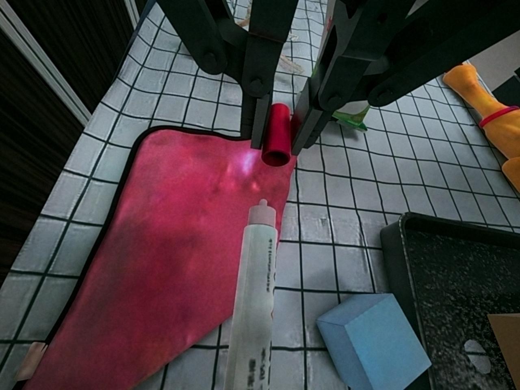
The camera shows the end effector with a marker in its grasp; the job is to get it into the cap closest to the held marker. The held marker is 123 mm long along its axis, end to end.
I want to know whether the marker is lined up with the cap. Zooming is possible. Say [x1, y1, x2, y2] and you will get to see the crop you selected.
[120, 80, 360, 320]
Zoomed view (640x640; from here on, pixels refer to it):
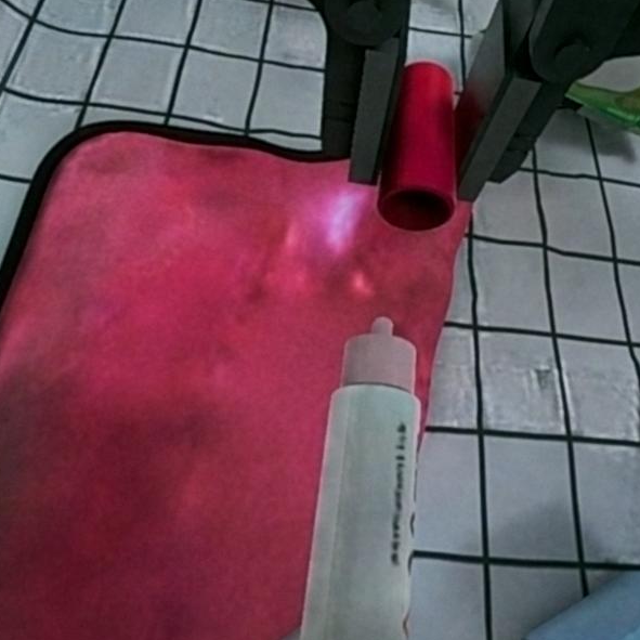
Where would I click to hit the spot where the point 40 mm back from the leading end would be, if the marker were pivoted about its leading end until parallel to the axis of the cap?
(363, 558)
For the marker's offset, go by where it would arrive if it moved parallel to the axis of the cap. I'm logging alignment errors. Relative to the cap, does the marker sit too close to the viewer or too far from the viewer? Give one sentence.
It sits too close to the viewer.
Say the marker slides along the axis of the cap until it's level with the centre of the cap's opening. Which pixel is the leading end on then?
(392, 203)
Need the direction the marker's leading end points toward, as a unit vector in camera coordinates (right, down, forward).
[0.09, -0.89, 0.45]
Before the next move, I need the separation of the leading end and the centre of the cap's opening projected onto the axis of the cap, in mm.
26 mm
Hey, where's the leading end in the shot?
(383, 317)
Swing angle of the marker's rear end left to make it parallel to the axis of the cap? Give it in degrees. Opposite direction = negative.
-0.4
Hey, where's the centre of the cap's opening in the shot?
(415, 211)
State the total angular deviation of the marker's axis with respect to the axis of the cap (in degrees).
1.2 deg
